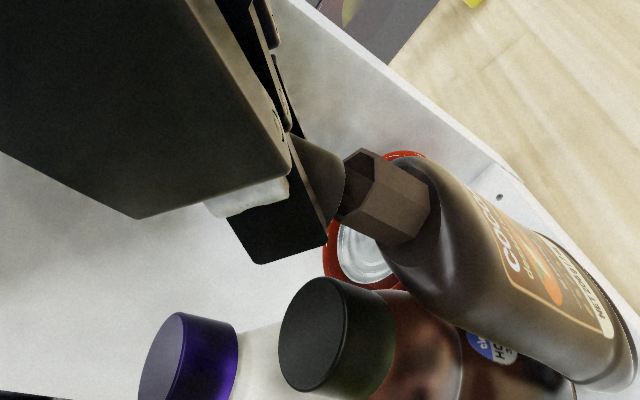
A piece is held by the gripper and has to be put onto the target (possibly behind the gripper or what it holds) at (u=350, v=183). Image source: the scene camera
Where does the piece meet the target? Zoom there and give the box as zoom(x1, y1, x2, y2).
zoom(250, 90, 480, 320)
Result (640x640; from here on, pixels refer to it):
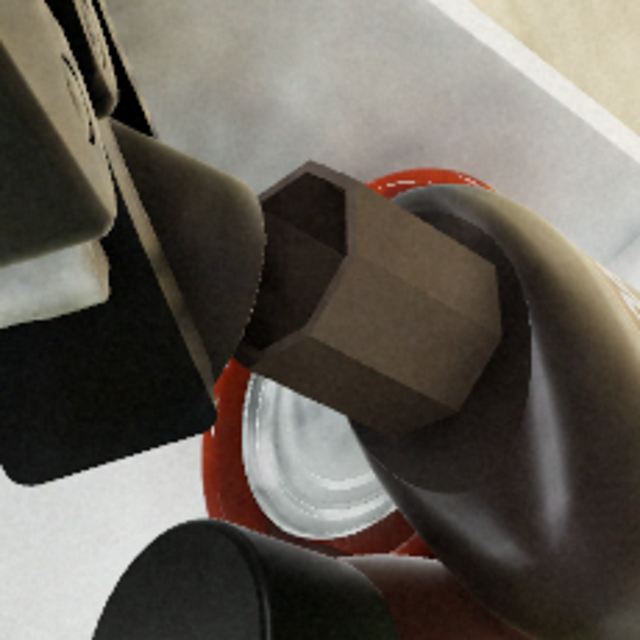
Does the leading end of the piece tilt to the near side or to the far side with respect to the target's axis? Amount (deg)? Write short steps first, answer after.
If it were straight, the piece would be seen about 60° from end-on
It's seen about 65° from end-on
Its tail end leans 65 - 60 = 5° to the far side, so its leading end points to the near side
Final answer: 5° to the near side
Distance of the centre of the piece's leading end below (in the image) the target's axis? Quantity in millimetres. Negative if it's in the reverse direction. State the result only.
9.0
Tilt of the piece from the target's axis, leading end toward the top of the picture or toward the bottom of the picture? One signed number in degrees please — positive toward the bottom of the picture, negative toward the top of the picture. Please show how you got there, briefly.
Leading end at (186, 305)
10 mm back along its center line: (107, 274)
If it were straight, that would be at (112, 269)
The difference has a component of 6.4 px toward the bottom of the picture
At about 9.34 px/mm, that's 6.4 / 9.34 = 0.7 mm
Its tail end leans asin(0.7 / 10) = 4° that way, so its leading end points toward the top of the picture
Final answer: -4
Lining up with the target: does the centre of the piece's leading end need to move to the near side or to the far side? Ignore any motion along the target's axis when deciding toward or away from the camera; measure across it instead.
near side
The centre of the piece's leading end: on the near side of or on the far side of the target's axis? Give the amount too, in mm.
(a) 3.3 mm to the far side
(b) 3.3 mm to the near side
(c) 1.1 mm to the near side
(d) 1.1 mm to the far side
a
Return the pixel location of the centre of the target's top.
(278, 261)
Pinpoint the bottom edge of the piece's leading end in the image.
(131, 430)
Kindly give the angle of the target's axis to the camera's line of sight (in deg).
57
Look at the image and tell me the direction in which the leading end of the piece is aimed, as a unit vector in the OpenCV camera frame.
[0.84, 0.33, 0.44]
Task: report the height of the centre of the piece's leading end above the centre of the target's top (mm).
6.1
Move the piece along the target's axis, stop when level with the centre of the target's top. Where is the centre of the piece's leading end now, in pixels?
(227, 325)
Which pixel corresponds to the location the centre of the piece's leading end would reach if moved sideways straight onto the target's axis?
(237, 238)
